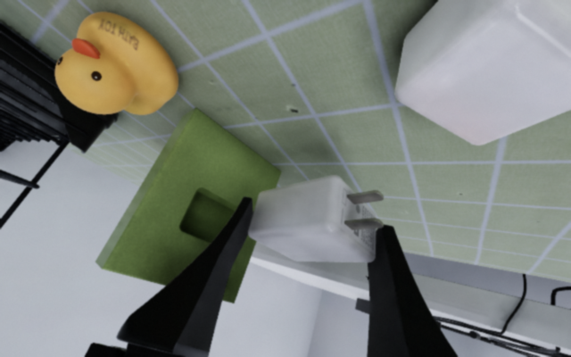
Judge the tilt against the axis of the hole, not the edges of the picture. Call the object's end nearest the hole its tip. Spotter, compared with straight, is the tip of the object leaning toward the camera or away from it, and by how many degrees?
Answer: Toward the camera, 5°
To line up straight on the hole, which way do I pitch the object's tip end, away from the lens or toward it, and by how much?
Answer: Away from the lens, 5°
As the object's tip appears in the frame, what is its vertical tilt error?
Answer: Tip tilted down
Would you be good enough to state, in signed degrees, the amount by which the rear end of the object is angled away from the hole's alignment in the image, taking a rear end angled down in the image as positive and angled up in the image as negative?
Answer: -7°
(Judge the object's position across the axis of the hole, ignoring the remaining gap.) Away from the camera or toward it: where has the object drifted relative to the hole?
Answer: Away from it
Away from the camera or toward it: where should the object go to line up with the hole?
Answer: Toward it
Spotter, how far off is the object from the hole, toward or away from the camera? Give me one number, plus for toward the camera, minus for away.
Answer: -18.0 mm
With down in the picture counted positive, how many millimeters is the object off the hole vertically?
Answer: 1.0 mm
